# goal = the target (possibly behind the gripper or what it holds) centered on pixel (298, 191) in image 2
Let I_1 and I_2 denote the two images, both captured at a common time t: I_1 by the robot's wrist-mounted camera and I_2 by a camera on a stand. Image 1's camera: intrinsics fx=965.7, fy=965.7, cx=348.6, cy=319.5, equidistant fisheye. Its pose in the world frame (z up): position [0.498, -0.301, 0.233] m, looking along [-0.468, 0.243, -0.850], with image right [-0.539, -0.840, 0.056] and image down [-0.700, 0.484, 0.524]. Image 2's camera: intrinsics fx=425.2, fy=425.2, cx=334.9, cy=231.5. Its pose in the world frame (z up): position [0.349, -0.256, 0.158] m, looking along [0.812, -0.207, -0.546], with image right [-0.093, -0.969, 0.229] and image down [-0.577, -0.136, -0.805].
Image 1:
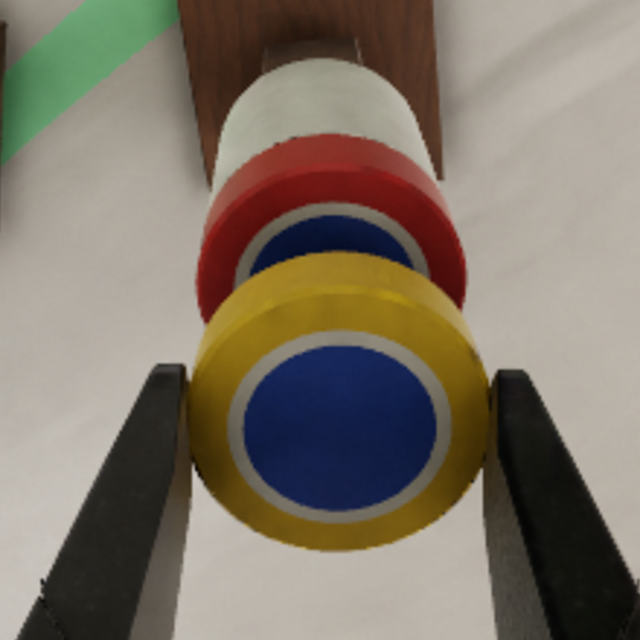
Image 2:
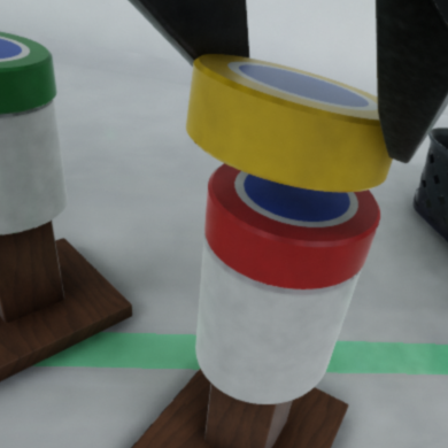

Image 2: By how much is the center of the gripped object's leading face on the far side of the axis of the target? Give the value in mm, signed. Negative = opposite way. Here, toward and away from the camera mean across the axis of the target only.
-7
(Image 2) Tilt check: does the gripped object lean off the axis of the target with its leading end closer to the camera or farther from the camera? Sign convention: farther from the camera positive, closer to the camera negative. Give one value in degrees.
-7.1
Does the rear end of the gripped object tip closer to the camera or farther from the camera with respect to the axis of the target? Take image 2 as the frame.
farther
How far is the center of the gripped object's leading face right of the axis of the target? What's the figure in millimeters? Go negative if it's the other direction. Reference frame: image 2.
-3
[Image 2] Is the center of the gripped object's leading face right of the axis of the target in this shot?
no
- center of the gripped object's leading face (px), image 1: (337, 384)
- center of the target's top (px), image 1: (332, 292)
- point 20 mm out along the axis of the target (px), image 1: (339, 368)
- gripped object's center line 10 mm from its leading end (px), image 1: (339, 420)
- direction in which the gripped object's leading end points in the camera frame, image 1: [-0.04, -0.41, 0.91]
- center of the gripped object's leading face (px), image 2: (290, 149)
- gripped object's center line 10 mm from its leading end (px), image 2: (301, 100)
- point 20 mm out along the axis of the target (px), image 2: (315, 108)
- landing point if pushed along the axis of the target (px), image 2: (280, 203)
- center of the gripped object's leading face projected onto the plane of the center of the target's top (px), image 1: (333, 335)
